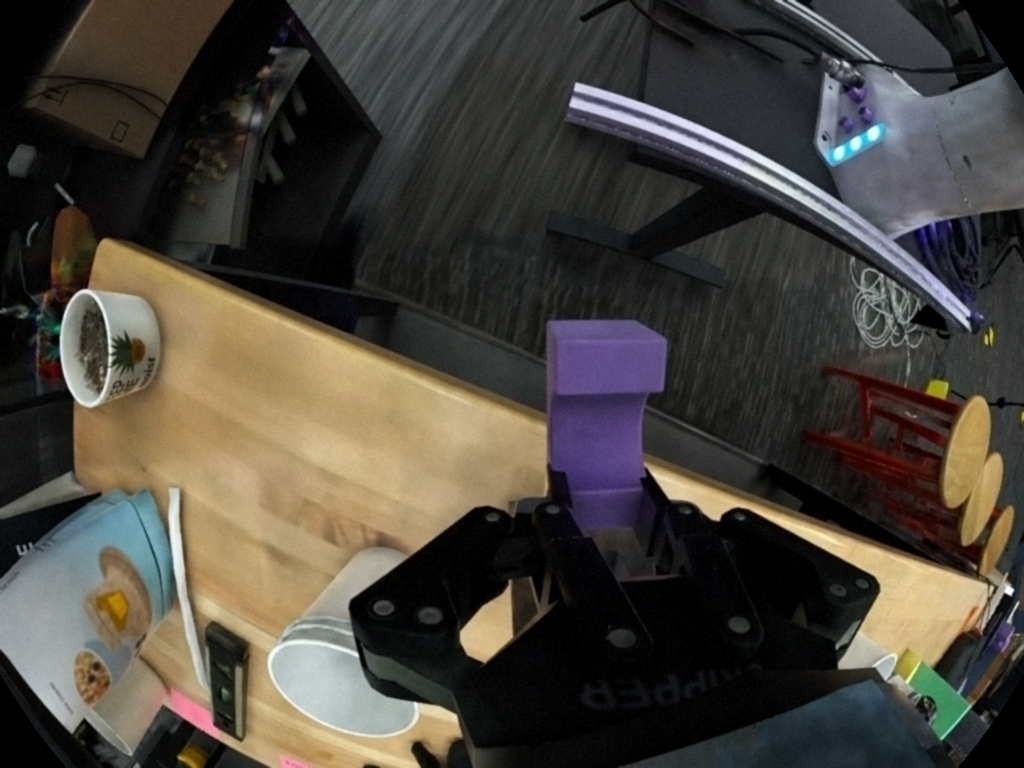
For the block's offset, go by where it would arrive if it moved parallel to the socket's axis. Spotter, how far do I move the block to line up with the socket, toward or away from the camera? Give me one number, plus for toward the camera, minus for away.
+14 mm
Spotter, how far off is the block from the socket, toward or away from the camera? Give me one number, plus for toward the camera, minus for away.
-14 mm
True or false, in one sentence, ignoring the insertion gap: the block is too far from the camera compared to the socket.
True, it is too far from the camera.
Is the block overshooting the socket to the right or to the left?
right
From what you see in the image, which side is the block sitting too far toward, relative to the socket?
The right
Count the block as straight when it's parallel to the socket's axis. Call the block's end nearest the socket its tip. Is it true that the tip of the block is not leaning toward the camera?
Yes
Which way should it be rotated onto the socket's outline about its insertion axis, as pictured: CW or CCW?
CCW
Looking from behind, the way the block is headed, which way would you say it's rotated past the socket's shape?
Clockwise.
